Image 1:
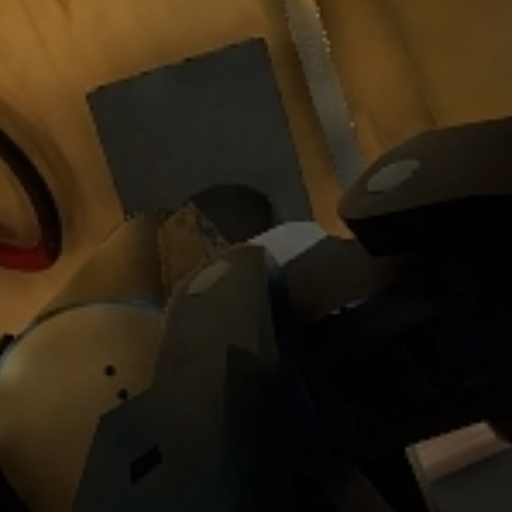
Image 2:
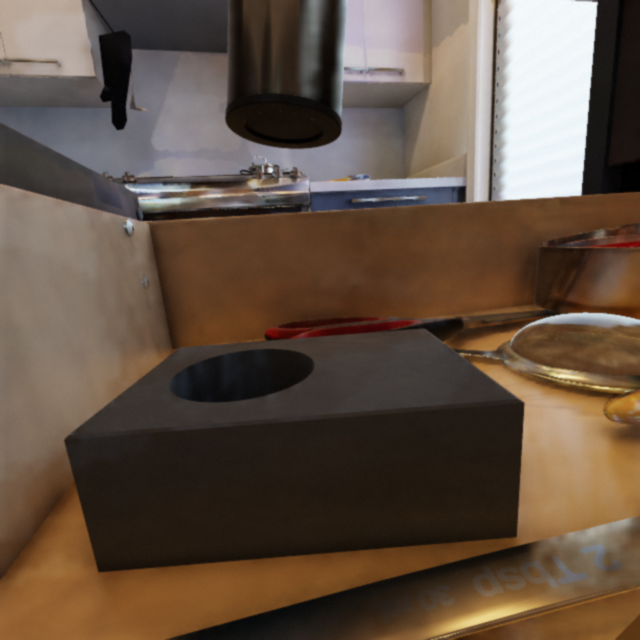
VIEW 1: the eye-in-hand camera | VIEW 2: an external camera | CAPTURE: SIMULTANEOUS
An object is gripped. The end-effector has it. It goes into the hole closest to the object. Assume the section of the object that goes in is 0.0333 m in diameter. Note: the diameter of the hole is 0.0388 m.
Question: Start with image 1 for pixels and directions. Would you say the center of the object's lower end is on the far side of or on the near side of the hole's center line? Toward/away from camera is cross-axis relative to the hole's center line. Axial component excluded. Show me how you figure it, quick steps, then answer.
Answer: Image 1: leading end at (163, 277), hole at (227, 240)
Image 2: leading end at (284, 129), hole at (244, 370)
Let g be the gap along the axis, d the offset away from image 1's camera, and s the offset to the right in image 1
s ≈ -19.8 mm
In image 1 it looks 2.1 mm out along the axis: 0.3 g + 0.95 d + 0.14 s = 2.1
In image 2 it looks 67.1 mm out along the axis: 0.94 g + 0.08 d - 0.32 s = 67.1
Solving: g = 66.0 mm, d = -15.7 mm
So: Near side

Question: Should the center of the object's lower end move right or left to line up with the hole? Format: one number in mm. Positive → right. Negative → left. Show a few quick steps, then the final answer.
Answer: Leading end at (163, 277), hole at (227, 240)
Gap along the axis ≈ 65.7 mm
Pushed straight in, it lands at (157, 213)
Its miss has a component of 60.1 px left
Scale that way ≈ 3.04 px/mm
Offset = 60.1 / 3.04 = 19.8 mm
So: 19.8

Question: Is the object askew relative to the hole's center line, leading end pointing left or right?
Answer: Right

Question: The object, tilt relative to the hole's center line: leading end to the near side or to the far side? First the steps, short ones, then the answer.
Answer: Leading end at (163, 277)
50 mm back along its center line: (144, 346)
If it were straight, that would be at (173, 375)
The difference has a component of 35.0 px to the near side
At about 5.63 px/mm, that's 35.0 / 5.63 = 6.2 mm
Its tail end leans asin(6.2 / 50) = 7° that way, so its leading end points to the far side
So: Far side

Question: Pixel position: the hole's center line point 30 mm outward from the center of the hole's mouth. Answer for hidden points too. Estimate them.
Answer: (240, 268)

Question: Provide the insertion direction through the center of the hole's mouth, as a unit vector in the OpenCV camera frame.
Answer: [0.02, -0.19, 0.98]

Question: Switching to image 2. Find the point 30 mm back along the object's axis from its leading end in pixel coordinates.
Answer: (288, 13)

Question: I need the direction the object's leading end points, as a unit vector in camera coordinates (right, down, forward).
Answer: [-0.05, 0.99, 0.15]

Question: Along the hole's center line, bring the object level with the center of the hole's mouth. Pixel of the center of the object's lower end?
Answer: (303, 345)
